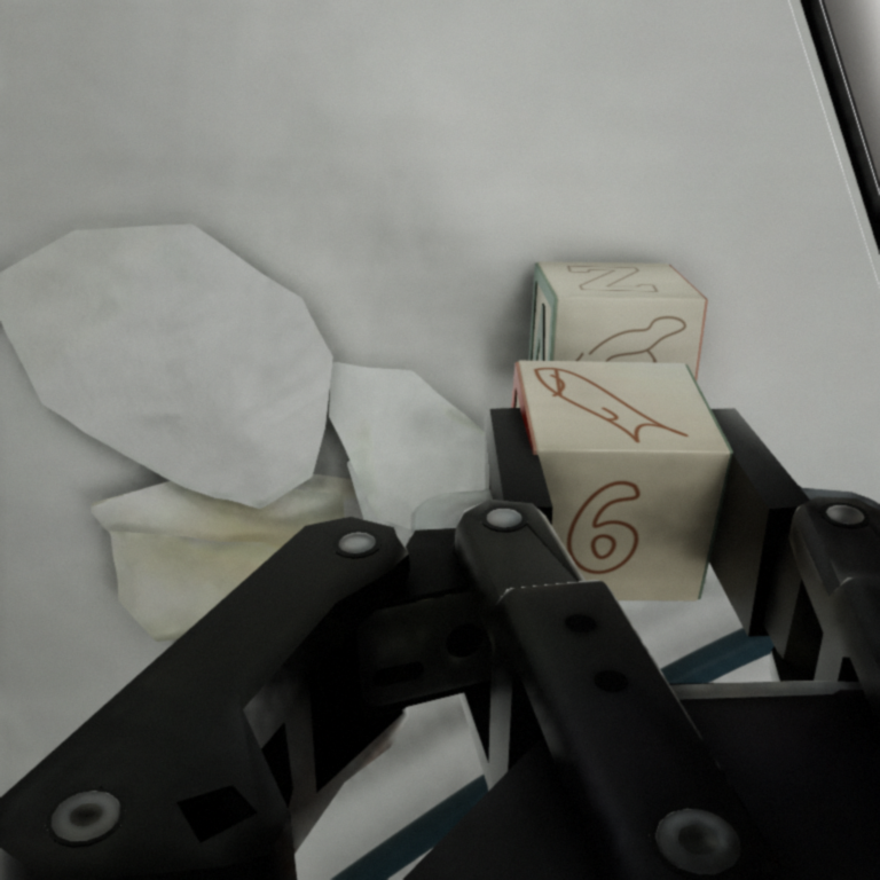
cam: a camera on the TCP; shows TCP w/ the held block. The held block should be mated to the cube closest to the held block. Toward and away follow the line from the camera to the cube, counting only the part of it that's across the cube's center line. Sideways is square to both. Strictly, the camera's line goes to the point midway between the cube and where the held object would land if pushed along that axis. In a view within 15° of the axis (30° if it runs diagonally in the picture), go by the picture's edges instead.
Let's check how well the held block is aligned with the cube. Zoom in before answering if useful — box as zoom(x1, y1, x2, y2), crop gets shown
zoom(360, 160, 850, 650)
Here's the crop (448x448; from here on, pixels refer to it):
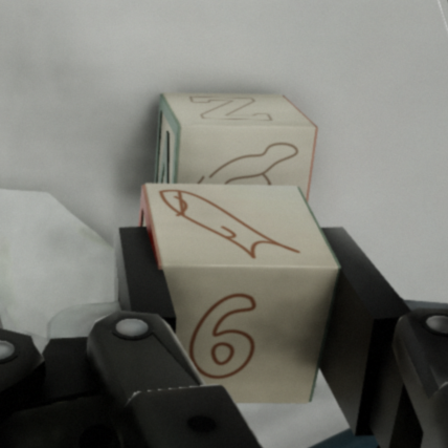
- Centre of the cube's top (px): (241, 191)
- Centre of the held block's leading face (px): (211, 249)
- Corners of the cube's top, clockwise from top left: (177, 124), (319, 126), (301, 253), (168, 252)
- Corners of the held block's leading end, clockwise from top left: (141, 182), (299, 184), (275, 310), (131, 308)
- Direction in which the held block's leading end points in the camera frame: [-0.03, -0.53, 0.85]
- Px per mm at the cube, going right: 4.6
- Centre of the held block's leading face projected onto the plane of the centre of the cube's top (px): (194, 211)
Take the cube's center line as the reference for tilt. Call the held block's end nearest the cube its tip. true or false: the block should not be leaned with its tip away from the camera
false
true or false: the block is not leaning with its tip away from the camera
true
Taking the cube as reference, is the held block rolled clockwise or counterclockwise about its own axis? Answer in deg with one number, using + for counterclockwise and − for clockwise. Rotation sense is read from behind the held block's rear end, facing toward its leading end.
-0.1
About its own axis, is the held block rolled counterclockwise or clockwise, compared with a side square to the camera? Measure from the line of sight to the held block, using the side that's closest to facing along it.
Clockwise
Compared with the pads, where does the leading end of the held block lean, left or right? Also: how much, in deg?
0.2° left
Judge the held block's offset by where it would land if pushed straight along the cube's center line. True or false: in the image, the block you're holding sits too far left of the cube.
True
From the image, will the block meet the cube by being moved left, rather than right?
No
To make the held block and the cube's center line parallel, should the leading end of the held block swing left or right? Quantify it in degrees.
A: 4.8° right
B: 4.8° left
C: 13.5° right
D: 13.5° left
B
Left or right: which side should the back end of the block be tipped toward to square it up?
Right
